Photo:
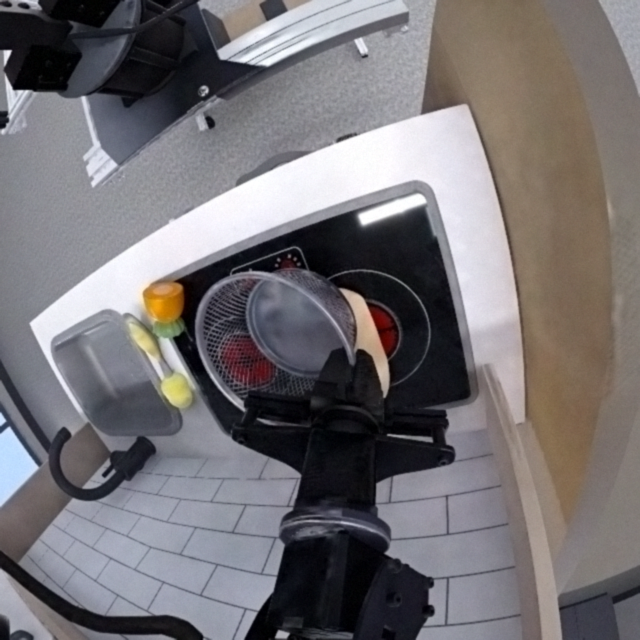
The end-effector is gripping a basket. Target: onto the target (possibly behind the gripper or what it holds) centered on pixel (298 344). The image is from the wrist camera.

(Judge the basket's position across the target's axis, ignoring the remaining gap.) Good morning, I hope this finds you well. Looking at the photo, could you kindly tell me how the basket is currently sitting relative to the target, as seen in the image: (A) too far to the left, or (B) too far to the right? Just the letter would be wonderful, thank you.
B
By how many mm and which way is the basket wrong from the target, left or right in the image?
12.1 mm right
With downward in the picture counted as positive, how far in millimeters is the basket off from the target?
-35.2 mm
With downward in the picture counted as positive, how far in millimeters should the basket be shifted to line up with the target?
+35.2 mm
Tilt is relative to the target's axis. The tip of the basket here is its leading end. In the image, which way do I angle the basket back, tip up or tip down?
Tip down
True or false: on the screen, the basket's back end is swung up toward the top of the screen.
False
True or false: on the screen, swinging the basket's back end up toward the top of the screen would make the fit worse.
False
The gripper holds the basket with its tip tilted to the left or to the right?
The tip is tilted to the right.
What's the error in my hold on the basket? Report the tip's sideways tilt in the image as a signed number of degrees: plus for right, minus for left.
7°
